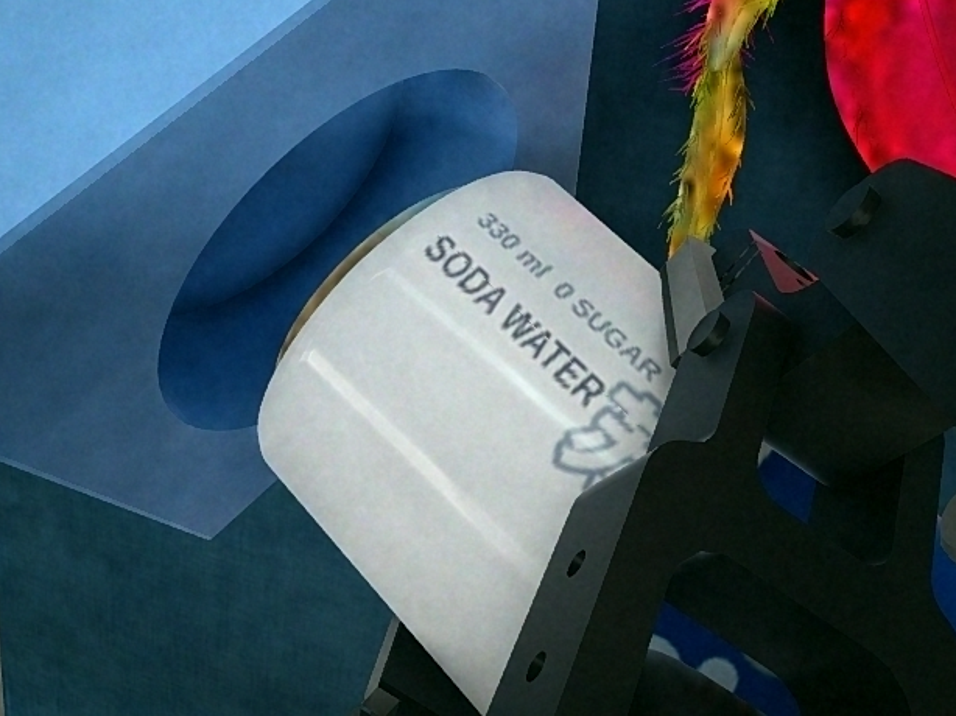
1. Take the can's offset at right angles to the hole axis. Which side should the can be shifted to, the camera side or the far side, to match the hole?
The camera side, 11 mm.

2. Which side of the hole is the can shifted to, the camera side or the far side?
The far side, 11 mm.

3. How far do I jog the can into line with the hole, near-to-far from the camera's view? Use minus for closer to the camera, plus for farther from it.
-11 mm
